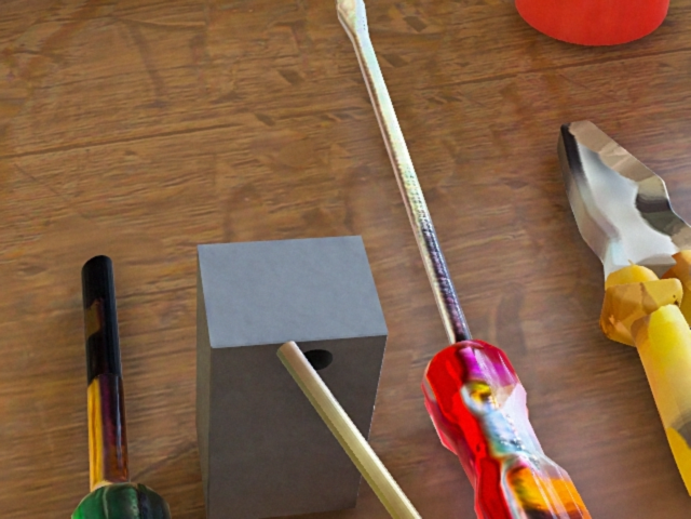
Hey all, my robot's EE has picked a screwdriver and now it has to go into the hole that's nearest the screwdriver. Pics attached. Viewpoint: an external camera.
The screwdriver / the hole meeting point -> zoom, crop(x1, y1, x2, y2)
crop(230, 250, 400, 420)
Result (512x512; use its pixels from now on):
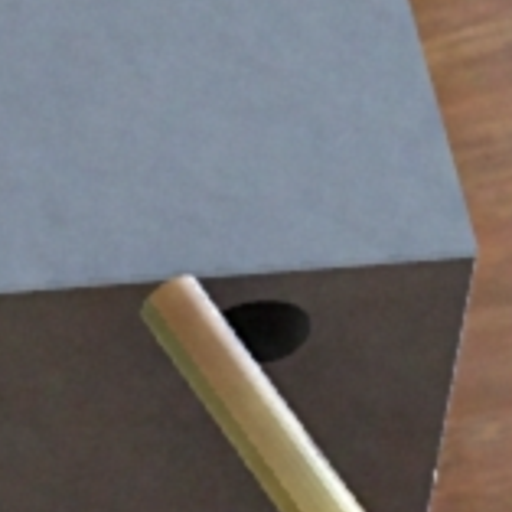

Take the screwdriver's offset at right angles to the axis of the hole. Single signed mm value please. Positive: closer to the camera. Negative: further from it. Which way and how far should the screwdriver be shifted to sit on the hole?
-10
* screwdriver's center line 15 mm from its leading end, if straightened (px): [199, 464]
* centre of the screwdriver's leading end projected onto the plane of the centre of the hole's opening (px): [159, 260]
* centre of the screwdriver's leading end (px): [166, 293]
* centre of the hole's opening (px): [257, 332]
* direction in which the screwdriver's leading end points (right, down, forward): [-0.51, -0.72, 0.47]

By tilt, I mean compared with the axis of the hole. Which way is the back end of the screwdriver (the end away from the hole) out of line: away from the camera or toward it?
Away from the camera
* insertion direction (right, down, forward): [-0.18, -0.70, 0.69]
